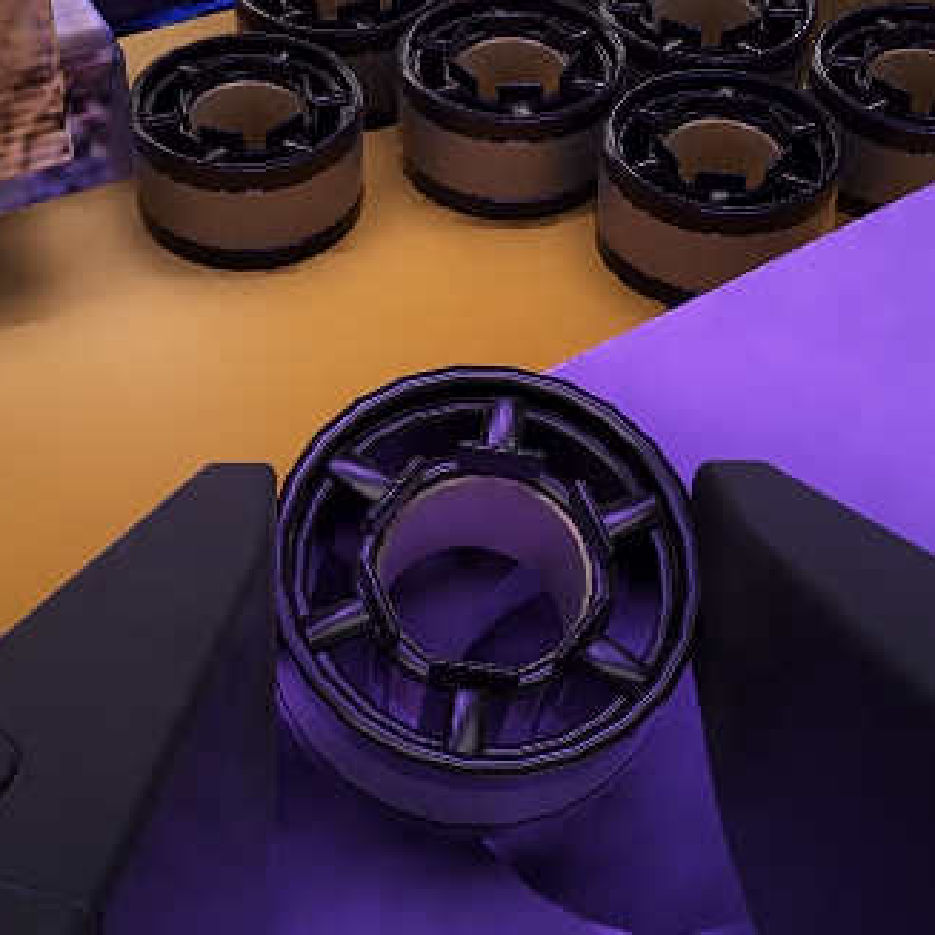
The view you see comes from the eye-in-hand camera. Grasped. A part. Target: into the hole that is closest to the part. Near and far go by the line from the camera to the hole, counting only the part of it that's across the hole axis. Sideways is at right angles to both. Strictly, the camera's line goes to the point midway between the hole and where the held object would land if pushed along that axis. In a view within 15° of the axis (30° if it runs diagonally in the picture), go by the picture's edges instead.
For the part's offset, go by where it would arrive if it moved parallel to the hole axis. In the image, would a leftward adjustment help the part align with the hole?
No
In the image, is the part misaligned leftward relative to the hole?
Yes
